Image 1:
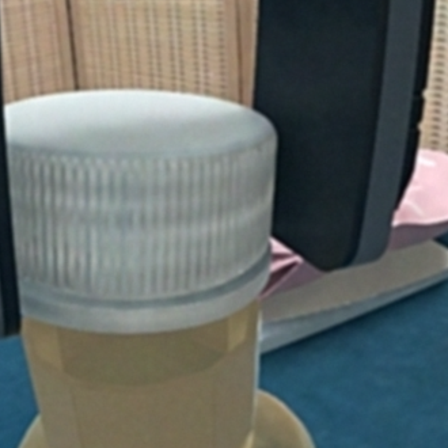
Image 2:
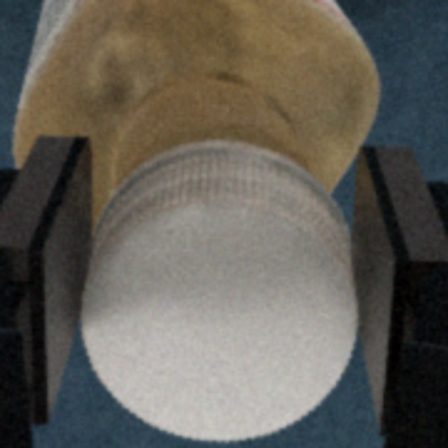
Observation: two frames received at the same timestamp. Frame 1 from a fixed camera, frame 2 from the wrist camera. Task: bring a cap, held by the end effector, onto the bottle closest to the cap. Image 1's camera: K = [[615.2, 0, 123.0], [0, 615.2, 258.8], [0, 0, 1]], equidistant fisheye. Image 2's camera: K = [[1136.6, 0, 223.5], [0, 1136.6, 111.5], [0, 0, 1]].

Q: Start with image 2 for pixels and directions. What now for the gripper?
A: Tilt the cap's rear end 6° right, pivoting on its leading end. Move the cap 3.1 mm to the near side. Then push it straight on.
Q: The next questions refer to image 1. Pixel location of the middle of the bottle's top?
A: [139, 314]
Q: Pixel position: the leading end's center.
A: [125, 255]
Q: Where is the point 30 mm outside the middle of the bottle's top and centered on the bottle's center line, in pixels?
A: [117, 89]
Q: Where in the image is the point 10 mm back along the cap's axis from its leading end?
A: [125, 182]
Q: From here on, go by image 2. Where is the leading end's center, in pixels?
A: [221, 262]
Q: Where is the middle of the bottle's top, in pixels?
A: [217, 220]
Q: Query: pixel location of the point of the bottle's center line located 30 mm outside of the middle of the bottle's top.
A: [237, 320]
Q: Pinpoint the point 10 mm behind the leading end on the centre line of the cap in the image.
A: [220, 295]
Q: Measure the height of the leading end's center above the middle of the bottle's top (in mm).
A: 7.5 mm
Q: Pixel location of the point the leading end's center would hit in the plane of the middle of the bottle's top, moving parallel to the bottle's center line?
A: [217, 239]
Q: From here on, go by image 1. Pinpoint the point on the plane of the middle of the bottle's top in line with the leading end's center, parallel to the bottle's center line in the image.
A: [130, 303]
